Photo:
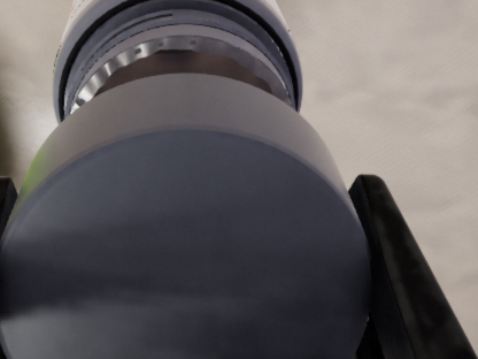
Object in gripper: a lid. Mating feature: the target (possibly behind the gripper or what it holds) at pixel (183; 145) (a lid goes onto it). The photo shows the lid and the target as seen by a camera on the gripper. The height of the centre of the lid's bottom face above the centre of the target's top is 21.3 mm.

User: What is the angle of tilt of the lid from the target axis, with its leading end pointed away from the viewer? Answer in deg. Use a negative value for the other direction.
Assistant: 3

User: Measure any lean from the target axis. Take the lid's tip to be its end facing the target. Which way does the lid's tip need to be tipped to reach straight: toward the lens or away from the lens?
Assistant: Toward the lens, by 3°.

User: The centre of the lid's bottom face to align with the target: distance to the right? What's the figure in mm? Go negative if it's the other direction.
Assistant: 1

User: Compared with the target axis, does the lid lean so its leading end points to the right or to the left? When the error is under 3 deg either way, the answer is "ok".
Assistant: ok

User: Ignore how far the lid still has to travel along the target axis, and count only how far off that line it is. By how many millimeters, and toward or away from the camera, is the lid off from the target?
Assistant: 2 mm away from the camera.

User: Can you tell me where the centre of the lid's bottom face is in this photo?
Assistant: (184, 227)

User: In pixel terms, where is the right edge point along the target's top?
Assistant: (299, 136)

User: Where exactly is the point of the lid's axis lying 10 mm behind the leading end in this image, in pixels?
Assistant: (185, 266)

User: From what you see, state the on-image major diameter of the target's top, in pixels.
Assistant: 235

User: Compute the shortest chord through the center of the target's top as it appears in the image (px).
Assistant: 206

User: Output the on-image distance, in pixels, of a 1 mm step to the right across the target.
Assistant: 5.7

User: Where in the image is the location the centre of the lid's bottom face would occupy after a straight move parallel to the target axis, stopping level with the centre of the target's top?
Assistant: (180, 156)
